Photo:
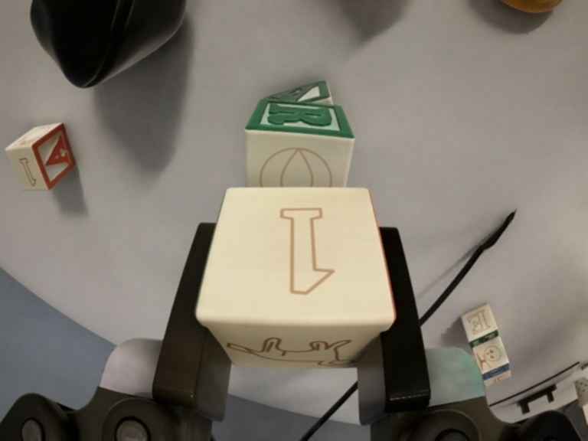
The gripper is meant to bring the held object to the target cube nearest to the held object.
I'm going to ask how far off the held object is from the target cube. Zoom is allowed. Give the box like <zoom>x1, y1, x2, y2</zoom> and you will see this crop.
<zoom>230, 90, 570, 430</zoom>
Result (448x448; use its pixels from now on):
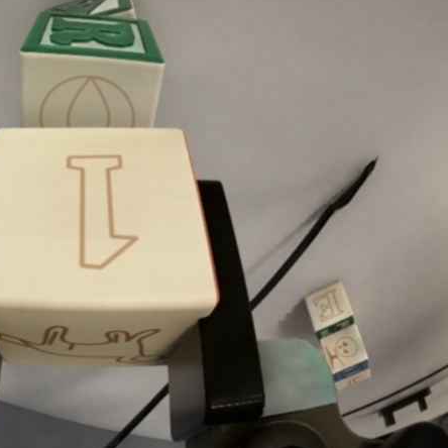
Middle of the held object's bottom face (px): (90, 185)
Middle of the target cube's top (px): (87, 120)
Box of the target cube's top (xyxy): [17, 49, 167, 179]
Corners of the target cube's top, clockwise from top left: (17, 49), (167, 61), (143, 179), (21, 169)
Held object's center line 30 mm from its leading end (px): (85, 344)
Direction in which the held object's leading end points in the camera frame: [0.03, -0.74, 0.68]
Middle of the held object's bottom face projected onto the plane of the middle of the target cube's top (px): (92, 132)
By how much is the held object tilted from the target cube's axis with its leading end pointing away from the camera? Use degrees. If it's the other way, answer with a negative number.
-8
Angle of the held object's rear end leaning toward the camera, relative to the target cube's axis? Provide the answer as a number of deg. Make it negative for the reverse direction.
-8
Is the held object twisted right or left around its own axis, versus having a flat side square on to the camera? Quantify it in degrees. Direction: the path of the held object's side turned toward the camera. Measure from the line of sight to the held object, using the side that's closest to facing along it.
Left, 2 degrees
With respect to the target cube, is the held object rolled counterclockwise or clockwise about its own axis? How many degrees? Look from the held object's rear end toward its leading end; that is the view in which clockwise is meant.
Counterclockwise, 5 degrees
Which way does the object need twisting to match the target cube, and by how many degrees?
Clockwise, 5°
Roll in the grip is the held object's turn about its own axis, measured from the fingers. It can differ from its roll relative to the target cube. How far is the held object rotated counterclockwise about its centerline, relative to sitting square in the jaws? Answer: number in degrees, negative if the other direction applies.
1
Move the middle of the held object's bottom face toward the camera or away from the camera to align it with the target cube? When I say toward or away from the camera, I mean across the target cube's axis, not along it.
Toward
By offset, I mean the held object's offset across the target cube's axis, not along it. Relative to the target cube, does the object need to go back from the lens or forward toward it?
Forward toward the lens, 3.2 mm.
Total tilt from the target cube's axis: 8 degrees
